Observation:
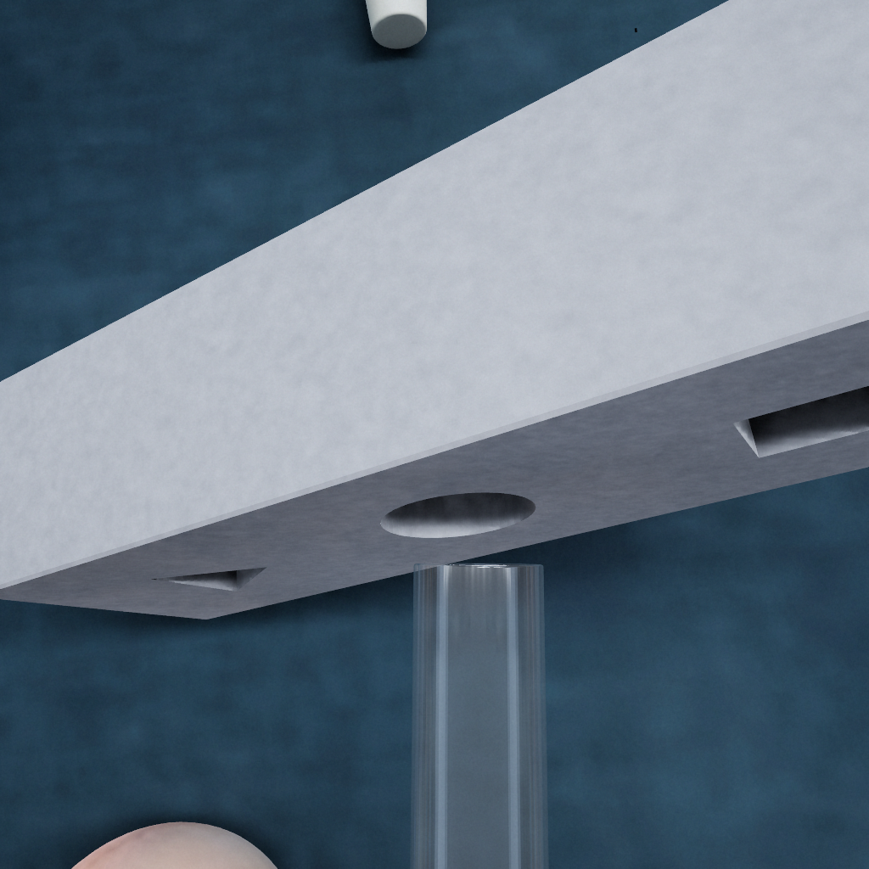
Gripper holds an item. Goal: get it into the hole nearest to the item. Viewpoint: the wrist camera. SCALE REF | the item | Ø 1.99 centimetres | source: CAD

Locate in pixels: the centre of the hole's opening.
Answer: (458, 517)
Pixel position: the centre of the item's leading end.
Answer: (478, 564)
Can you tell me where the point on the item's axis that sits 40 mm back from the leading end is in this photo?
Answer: (479, 844)
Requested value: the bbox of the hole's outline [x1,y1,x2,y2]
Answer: [380, 492, 535, 537]
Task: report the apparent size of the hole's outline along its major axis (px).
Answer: 155 px
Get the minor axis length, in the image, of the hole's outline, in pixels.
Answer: 42 px
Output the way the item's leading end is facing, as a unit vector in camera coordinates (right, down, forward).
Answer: [0.01, -0.98, 0.18]
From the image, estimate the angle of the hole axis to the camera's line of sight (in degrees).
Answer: 74°
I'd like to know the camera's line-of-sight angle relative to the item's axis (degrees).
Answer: 89°
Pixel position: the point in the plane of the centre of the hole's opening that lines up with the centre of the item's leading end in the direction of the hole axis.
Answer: (473, 520)
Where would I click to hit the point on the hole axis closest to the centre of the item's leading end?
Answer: (463, 561)
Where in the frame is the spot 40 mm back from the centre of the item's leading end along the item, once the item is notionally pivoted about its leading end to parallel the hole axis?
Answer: (513, 856)
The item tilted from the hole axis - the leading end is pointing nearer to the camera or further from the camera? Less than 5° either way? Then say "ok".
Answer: nearer
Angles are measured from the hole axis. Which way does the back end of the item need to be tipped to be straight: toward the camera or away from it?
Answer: The back end needs to be tipped toward the camera.
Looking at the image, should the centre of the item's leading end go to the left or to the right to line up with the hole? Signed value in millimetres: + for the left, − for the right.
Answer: 2.2
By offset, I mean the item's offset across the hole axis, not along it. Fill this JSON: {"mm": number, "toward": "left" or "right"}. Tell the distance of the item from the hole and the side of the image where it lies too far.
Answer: {"mm": 2.2, "toward": "right"}
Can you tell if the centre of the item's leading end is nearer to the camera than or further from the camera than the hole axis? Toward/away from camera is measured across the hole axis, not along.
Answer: further
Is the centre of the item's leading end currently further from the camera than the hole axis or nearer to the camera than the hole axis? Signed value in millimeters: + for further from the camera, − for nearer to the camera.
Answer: 3.1
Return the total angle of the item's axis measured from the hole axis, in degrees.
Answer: 13°
